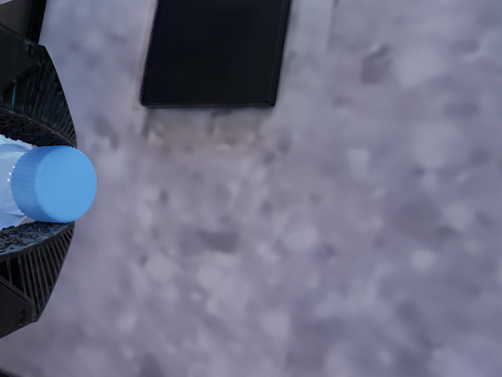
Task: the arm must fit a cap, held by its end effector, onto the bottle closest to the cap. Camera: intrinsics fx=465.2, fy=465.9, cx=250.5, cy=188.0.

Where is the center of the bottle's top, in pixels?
(25, 183)

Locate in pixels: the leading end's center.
(44, 183)

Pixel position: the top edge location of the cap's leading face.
(48, 146)

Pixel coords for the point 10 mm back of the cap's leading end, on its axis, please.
(62, 184)

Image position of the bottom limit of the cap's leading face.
(41, 221)

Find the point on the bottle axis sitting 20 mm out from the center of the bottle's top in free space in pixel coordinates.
(57, 187)

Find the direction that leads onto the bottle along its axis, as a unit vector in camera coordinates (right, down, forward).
[-0.85, -0.07, 0.52]

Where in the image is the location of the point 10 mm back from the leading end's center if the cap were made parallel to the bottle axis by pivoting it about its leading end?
(60, 185)

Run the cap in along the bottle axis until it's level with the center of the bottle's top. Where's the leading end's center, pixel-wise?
(37, 183)

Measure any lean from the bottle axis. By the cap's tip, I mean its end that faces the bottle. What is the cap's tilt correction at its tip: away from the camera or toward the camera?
The tip needs 3° away from the camera.

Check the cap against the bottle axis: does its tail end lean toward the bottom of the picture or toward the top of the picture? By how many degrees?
up, 4 degrees

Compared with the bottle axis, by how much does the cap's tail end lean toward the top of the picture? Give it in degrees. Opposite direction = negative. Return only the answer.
4

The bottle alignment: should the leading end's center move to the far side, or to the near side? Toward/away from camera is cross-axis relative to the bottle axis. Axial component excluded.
near side
